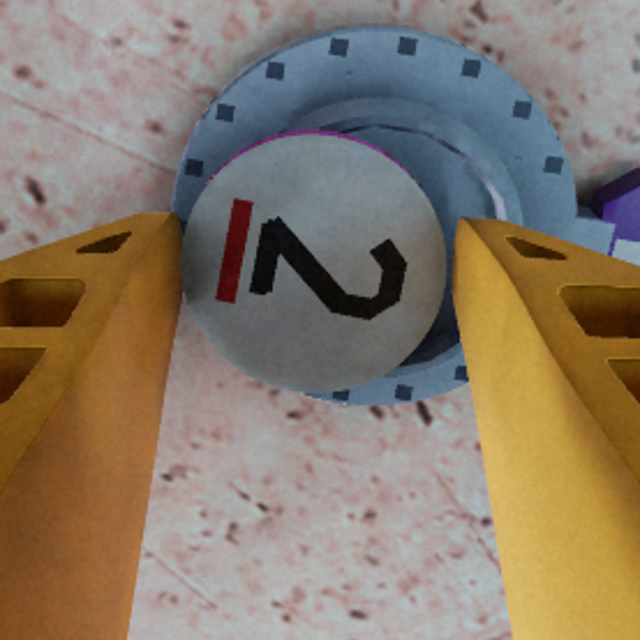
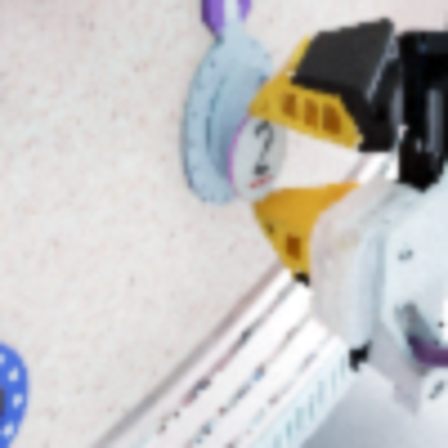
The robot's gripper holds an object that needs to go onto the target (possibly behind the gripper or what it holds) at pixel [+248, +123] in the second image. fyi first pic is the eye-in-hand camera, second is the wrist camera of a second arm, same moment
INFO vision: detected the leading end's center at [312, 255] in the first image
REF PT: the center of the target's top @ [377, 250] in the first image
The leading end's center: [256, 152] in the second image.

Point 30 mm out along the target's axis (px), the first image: [410, 394]
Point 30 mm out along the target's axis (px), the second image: [301, 137]
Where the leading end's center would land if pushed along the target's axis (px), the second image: [247, 149]
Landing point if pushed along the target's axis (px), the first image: [312, 237]
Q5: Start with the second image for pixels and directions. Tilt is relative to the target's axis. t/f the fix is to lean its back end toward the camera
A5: false
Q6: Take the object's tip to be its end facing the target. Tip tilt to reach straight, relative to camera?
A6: 4° toward the camera.
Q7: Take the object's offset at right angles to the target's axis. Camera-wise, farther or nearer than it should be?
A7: Farther
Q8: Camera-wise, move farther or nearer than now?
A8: Nearer
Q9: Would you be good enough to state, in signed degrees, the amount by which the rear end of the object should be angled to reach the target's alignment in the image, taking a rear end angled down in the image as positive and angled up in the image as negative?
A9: -3°
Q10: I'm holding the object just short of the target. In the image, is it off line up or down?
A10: down
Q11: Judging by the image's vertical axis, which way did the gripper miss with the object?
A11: Down
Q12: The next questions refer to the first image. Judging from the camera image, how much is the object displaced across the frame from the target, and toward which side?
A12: 10.4 mm toward the left
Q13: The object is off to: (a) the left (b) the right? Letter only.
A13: a
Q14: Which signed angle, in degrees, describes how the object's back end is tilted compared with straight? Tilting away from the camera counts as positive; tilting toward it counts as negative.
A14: -5°
